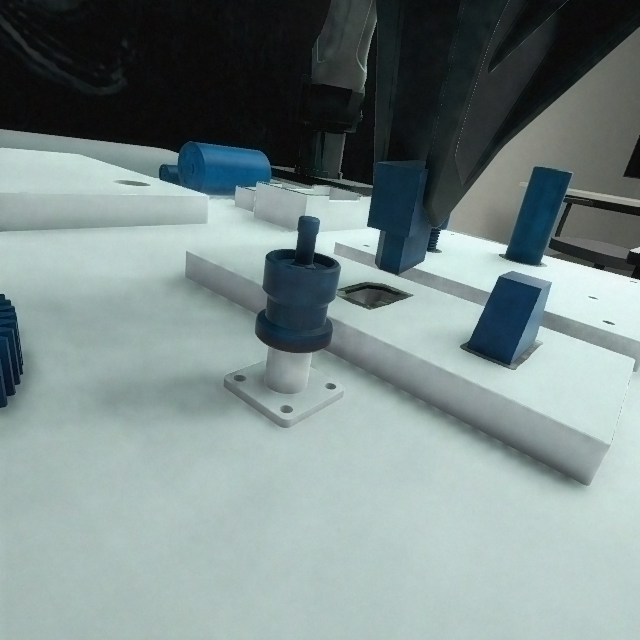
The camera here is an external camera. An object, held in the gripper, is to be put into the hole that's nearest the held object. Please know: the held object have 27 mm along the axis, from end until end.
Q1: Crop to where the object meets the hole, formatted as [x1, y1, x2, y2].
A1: [330, 130, 560, 360]
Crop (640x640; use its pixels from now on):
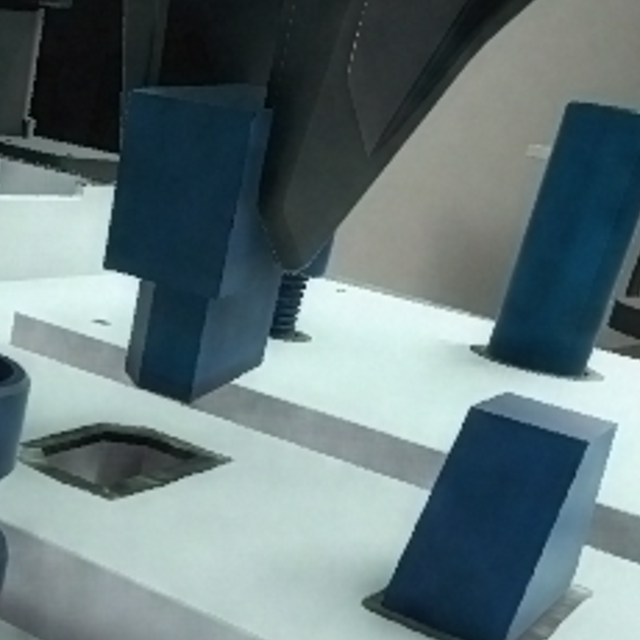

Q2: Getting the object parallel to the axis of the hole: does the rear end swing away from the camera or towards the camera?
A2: Away

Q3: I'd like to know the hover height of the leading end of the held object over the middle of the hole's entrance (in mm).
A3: 8.5 mm

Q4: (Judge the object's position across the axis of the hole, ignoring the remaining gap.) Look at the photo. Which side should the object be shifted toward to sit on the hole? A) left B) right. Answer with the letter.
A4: A

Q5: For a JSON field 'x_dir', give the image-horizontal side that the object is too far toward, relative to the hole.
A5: right

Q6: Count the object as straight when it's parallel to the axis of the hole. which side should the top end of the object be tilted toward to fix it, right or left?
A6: right

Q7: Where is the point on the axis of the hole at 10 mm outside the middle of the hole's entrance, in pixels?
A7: [133, 359]

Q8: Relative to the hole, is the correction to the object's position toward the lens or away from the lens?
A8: Toward the lens

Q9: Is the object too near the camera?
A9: No

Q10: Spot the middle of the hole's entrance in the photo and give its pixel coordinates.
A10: [113, 454]

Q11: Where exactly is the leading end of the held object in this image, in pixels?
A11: [188, 371]

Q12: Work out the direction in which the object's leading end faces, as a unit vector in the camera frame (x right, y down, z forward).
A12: [-0.10, 0.88, 0.46]

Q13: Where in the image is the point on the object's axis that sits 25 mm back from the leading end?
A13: [238, 116]

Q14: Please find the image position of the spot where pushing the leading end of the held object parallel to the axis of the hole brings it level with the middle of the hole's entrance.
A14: [170, 449]

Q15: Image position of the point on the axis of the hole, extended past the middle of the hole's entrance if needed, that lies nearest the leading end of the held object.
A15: [130, 373]

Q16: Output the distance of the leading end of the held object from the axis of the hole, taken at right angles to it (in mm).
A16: 8.1 mm
